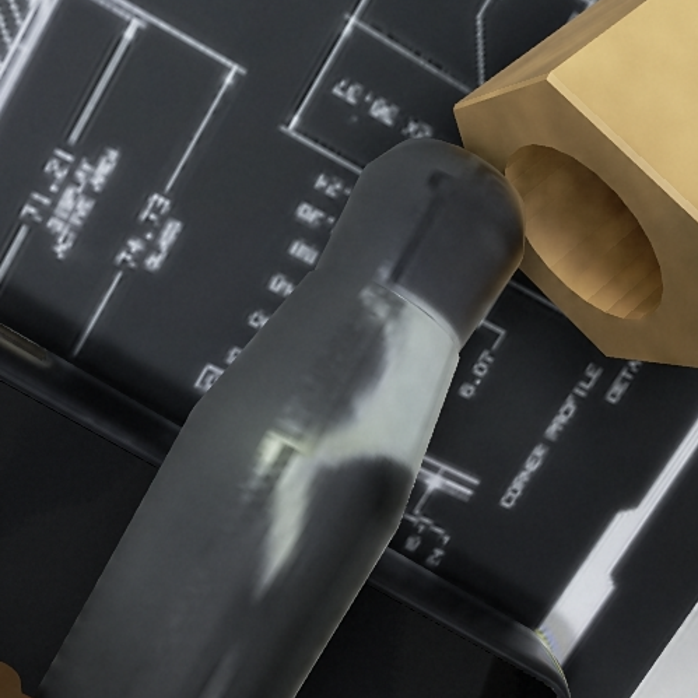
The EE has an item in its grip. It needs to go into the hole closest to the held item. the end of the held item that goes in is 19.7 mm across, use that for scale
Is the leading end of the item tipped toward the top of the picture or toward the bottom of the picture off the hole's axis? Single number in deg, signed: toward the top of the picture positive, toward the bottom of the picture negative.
20
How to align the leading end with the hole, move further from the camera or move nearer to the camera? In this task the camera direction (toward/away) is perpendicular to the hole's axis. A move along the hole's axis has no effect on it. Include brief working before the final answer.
Leading end at [458, 186], hole at [579, 234]
Gap along the axis ≈ 2.8 mm
Pushed straight in, it lands at [478, 171]
Its miss has a component of 39.9 px further from the camera
Scale that way ≈ 4.44 px/mm
Offset = 39.9 / 4.44 = 9.0 mm
=> nearer
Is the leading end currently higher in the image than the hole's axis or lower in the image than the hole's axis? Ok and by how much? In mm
11.3 mm higher
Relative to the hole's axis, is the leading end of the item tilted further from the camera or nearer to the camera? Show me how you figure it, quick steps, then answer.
If it were straight, the item would be seen about 66° from end-on
It's seen about 63° from end-on
Its rear end leans 66 - 63 = 3° nearer to the camera, so its leading end points further from the camera
=> further
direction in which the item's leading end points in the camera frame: [0.45, -0.80, 0.39]
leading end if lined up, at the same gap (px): [559, 251]
